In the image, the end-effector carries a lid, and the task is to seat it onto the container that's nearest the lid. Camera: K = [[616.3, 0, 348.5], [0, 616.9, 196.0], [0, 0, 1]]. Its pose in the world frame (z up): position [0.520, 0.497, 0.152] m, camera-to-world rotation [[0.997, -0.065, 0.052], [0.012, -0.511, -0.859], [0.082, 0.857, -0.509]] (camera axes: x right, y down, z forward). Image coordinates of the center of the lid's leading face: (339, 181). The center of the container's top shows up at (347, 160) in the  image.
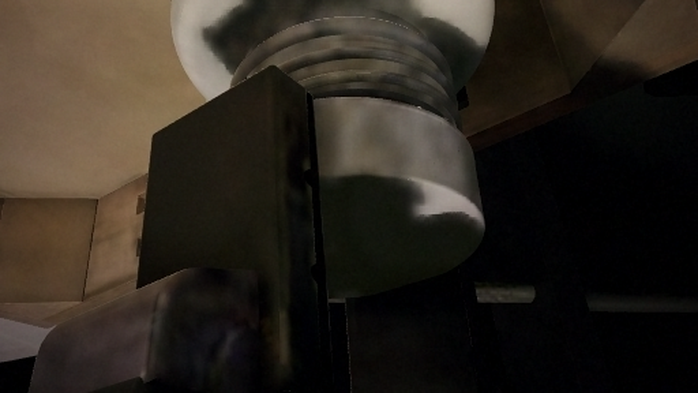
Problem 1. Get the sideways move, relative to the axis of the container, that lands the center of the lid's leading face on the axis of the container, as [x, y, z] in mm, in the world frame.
[1.7, -1.7, 0.0]
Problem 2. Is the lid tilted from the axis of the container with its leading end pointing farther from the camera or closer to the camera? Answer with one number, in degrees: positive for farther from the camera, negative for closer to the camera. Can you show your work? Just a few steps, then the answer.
If it were straight, the lid would be seen about 58° from end-on
It's seen about 59° from end-on
Its rear end leans 59 - 58 = 1° farther from the camera, so its leading end points closer to the camera
Final answer: -1
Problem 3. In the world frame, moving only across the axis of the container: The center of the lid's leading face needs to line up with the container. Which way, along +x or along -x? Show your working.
Move right ≈ 1.6 mm, along [1.00, 0.05, 0.00]
Move farther from the camera ≈ 1.8 mm, along [0.05, -1.00, 0.00]
x: 1.6 × 1.0 + 1.8 × 0.05 = 1.7 mm
Final answer: +x
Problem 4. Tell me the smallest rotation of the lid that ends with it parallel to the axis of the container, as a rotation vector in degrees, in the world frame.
[-1, 1, 0]
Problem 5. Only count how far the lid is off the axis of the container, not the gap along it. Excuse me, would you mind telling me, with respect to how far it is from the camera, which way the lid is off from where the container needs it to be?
Too near the camera
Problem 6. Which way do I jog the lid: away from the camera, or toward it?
away
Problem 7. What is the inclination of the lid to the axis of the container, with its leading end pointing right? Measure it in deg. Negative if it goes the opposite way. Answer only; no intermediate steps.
1
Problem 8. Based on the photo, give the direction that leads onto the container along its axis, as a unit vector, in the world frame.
[0.00, 0.00, -1.00]
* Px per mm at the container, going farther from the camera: 3.6
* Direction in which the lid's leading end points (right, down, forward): [-0.07, -0.87, 0.49]
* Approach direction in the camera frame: [-0.08, -0.86, 0.51]
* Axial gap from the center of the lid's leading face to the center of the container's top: 4.6 mm
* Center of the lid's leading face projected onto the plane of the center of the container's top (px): (337, 155)
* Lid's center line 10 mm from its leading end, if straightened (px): (344, 241)
